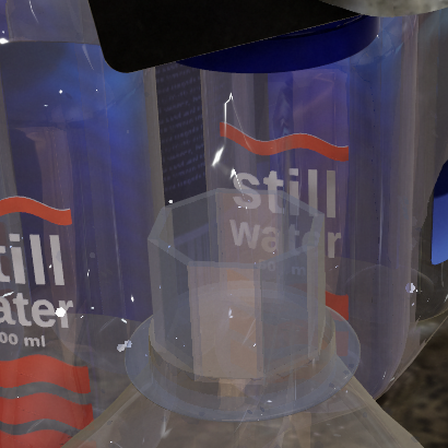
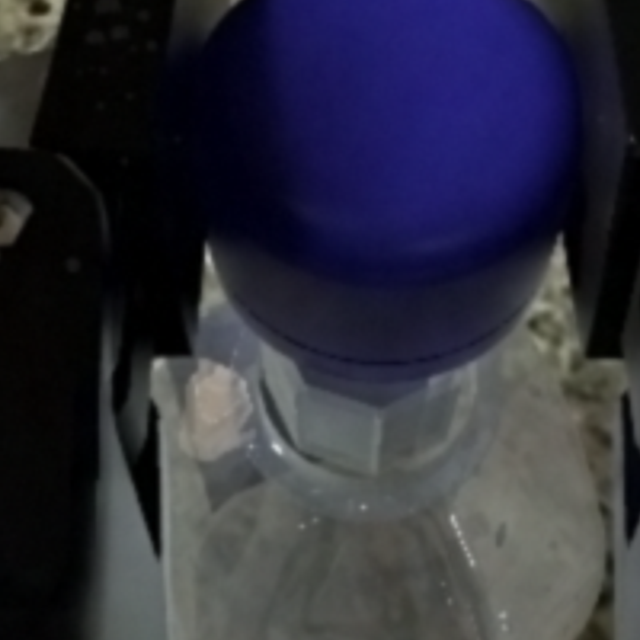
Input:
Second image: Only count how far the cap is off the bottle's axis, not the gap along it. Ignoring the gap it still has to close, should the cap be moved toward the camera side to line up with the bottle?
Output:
No
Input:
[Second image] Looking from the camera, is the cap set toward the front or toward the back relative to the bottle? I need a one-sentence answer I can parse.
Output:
It is set toward the front.
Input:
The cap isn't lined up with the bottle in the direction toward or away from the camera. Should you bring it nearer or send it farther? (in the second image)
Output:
Farther
